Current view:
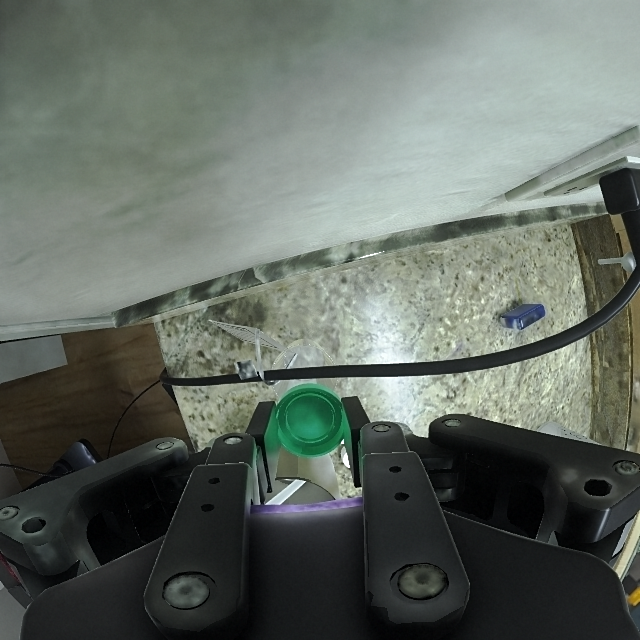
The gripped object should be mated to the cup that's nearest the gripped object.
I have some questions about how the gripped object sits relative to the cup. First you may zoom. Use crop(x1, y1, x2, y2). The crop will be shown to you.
crop(200, 290, 430, 520)
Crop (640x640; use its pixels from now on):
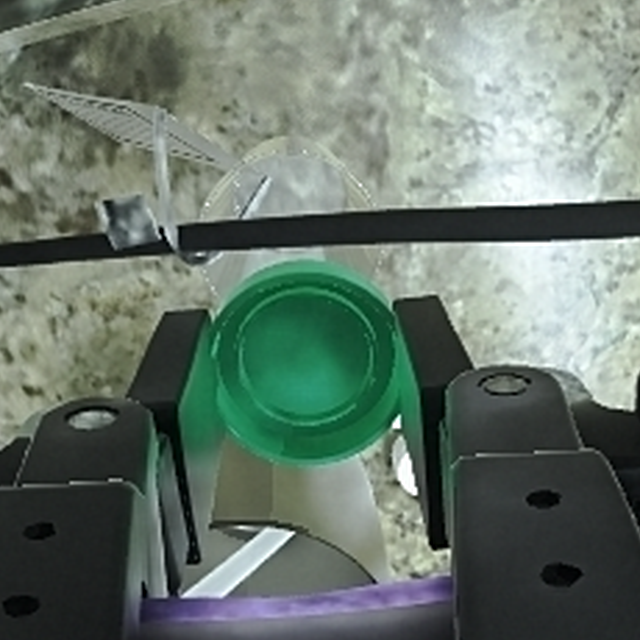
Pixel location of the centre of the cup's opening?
(289, 244)
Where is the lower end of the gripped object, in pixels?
(306, 352)
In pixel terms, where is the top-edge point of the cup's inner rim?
(288, 155)
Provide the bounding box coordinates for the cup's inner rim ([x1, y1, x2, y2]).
[200, 155, 378, 328]
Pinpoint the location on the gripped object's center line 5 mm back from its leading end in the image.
(306, 363)
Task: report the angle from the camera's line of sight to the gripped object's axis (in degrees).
19
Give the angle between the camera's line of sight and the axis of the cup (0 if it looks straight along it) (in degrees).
14
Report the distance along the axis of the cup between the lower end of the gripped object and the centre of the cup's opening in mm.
Unclear from nearly end-on: probably 93 to 119 mm. A side view would settle it.
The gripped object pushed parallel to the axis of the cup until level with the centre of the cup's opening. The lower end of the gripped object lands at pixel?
(299, 211)
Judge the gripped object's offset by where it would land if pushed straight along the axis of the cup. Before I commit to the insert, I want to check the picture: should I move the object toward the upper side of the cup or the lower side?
Move it toward the lower side in the picture.
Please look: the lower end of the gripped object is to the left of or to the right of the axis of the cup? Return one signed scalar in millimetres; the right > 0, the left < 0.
2.9
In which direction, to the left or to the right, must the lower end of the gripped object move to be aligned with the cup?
left
